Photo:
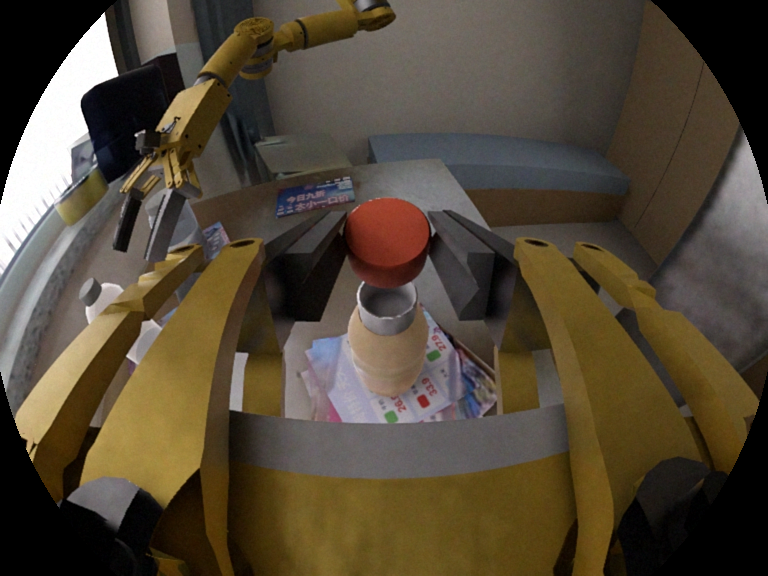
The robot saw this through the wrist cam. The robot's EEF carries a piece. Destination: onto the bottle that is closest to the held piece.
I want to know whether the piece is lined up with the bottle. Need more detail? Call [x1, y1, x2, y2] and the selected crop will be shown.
[330, 180, 490, 340]
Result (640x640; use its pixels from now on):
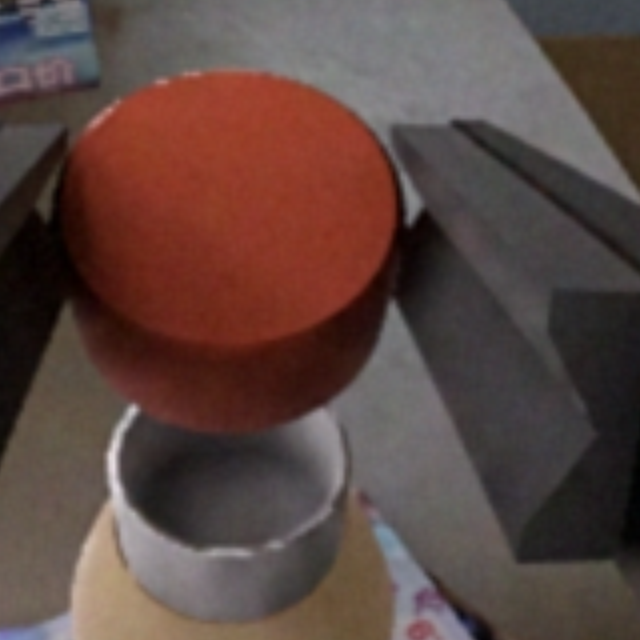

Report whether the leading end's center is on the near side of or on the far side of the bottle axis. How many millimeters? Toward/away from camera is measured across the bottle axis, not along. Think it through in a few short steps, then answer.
Leading end at x=229, y=287, bottle at x=230, y=457
Gap along the axis ≈ 32.4 mm
Pushed straight on, it lands at x=231, y=443
Its miss has a component of 13.4 px to the far side
Scale that way ≈ 5.39 px/mm
Offset = 13.4 / 5.39 = 2.5 mm
Answer: 2.5 mm to the far side

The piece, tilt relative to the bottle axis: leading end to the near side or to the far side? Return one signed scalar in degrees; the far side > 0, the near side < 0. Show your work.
If it were straight, the piece would be seen about 46° from end-on
It's seen about 30° from end-on
Its rear end leans 46 - 30 = 16° to the near side, so its leading end points to the far side
Answer: 16

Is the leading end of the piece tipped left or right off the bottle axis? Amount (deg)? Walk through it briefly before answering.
Leading end at x=229, y=287
20 mm back along its center line: x=227, y=195
If it were straight, that would be at x=228, y=161
The difference has a component of 0.8 px left
At about 8.98 px/mm, that's 0.8 / 8.98 = 0.1 mm
Its rear end leans asin(0.1 / 20) = 0° that way
Answer: 0 degrees

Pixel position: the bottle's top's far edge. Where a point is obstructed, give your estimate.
x=229, y=365

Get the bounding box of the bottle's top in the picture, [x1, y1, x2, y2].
[110, 366, 351, 560]

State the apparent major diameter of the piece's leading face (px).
315

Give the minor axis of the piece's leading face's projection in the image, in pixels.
271

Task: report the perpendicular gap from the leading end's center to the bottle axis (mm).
2.5
